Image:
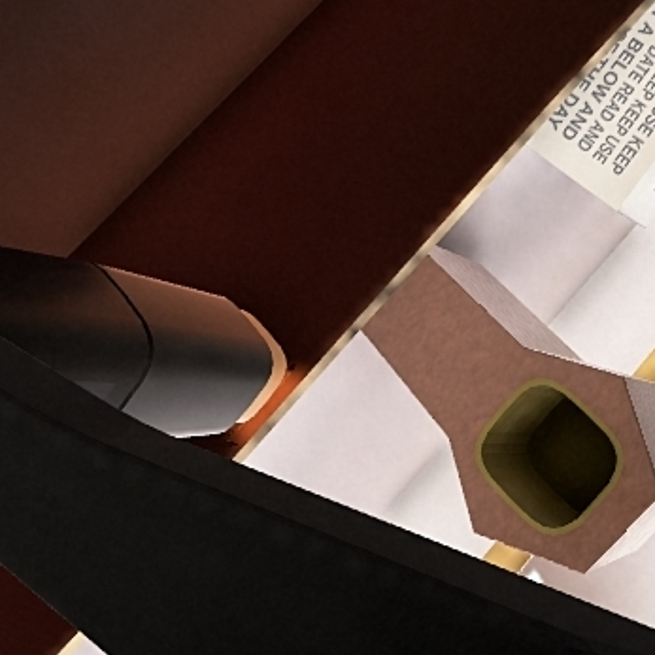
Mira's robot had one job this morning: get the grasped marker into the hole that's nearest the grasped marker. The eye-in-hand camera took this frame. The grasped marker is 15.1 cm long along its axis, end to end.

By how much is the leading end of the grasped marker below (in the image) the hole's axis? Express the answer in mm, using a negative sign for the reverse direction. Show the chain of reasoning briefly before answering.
Leading end at (242, 365), hole at (547, 455)
Gap along the axis ≈ 101.0 mm
Pushed straight in, it lands at (483, 391)
Its miss has a component of 63.9 px toward the top of the picture
Scale that way ≈ 5.98 px/mm
Offset = 63.9 / 5.98 = 10.7 mm
Answer: -10.7
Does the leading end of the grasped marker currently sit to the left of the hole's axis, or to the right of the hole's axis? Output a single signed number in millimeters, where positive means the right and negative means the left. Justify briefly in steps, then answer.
Leading end at (242, 365), hole at (547, 455)
Gap along the axis ≈ 101.0 mm
Pushed straight in, it lands at (483, 391)
Its miss has a component of 58.5 px to the left
Scale that way ≈ 5.62 px/mm
Offset = 58.5 / 5.62 = 10.4 mm
Answer: -10.4
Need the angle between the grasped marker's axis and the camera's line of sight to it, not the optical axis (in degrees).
31
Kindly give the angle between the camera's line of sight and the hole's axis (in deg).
13
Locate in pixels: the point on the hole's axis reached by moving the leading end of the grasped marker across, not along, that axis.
(331, 468)
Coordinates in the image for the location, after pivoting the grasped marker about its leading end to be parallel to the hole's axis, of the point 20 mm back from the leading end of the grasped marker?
(155, 356)
